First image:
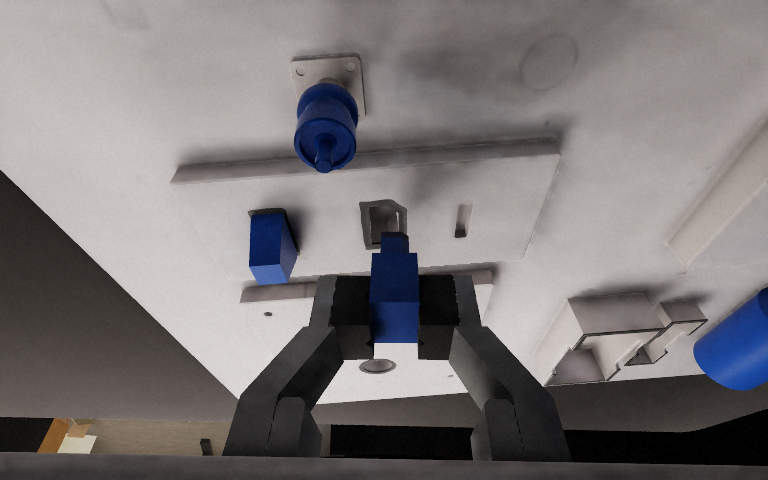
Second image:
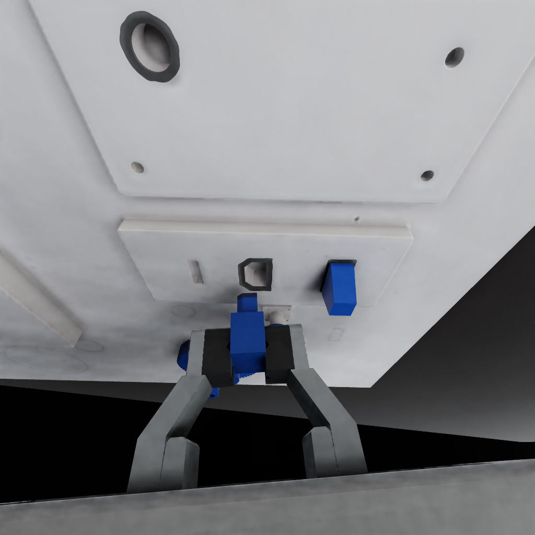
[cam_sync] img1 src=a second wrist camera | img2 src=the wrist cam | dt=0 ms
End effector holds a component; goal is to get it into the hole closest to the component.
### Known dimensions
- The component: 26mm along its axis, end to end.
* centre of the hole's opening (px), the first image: [384, 226]
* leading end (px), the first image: [395, 250]
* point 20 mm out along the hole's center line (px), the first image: [388, 273]
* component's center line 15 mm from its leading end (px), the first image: [395, 289]
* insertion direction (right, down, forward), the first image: [-0.06, -0.74, 0.67]
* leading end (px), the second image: [247, 303]
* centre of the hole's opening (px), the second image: [255, 275]
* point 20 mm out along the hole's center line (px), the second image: [253, 313]
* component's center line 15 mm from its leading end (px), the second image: [248, 336]
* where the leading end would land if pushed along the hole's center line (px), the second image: [249, 279]
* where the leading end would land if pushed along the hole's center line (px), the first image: [392, 219]

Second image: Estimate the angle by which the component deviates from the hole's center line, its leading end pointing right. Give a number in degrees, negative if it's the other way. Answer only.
-5

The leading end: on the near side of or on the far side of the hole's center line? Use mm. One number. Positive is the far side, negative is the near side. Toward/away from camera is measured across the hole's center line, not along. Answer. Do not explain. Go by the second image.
3

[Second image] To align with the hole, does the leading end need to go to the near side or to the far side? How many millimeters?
3 mm to the near side

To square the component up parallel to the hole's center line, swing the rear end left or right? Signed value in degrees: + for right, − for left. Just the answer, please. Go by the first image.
5

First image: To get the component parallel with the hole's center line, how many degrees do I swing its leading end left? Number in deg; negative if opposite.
5

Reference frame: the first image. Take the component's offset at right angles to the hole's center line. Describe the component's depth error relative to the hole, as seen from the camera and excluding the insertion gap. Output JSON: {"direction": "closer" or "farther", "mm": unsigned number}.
{"direction": "closer", "mm": 3}

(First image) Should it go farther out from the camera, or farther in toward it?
Farther out from the camera, 3 mm.
